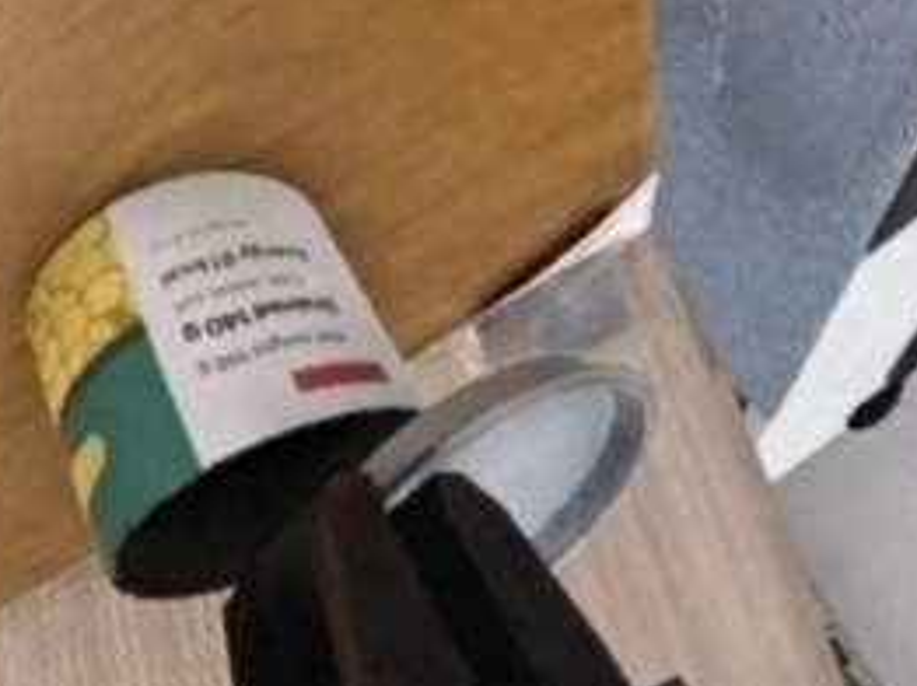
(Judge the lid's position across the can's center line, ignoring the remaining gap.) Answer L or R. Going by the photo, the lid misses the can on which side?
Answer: R

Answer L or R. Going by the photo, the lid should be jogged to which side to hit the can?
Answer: L

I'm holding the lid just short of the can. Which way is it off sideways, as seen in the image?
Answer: Right.

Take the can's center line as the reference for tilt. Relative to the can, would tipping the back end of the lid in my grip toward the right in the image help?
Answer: No

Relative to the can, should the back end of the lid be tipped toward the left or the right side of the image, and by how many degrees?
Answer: Toward the left side, 6 degrees

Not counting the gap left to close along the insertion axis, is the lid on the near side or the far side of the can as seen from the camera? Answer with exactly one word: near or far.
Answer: near

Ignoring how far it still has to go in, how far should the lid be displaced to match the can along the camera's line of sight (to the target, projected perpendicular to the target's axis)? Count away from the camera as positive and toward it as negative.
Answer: +9.0 mm

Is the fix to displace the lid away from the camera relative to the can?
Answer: Yes

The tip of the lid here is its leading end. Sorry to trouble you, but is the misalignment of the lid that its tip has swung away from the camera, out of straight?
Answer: Yes

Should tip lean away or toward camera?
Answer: toward
